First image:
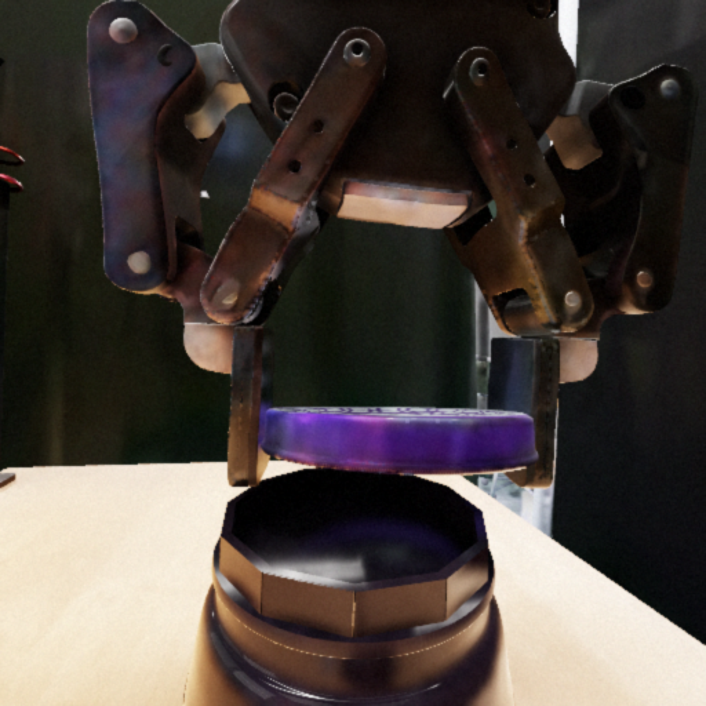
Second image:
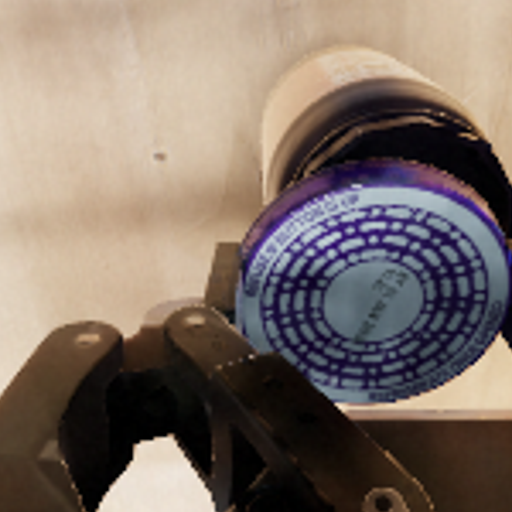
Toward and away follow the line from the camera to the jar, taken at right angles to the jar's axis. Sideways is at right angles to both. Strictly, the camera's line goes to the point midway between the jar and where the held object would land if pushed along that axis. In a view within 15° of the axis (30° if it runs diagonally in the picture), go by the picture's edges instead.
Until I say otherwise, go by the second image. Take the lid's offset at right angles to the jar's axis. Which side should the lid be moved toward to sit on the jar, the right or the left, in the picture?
right

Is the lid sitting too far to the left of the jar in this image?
Yes

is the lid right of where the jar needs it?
no

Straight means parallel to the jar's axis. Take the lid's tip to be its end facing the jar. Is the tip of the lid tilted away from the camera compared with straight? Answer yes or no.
no

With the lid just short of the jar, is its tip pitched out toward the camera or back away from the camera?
Out toward the camera

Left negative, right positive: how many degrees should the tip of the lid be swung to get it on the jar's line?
-3°

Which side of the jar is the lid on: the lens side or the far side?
the far side

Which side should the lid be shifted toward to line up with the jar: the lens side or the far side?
the lens side
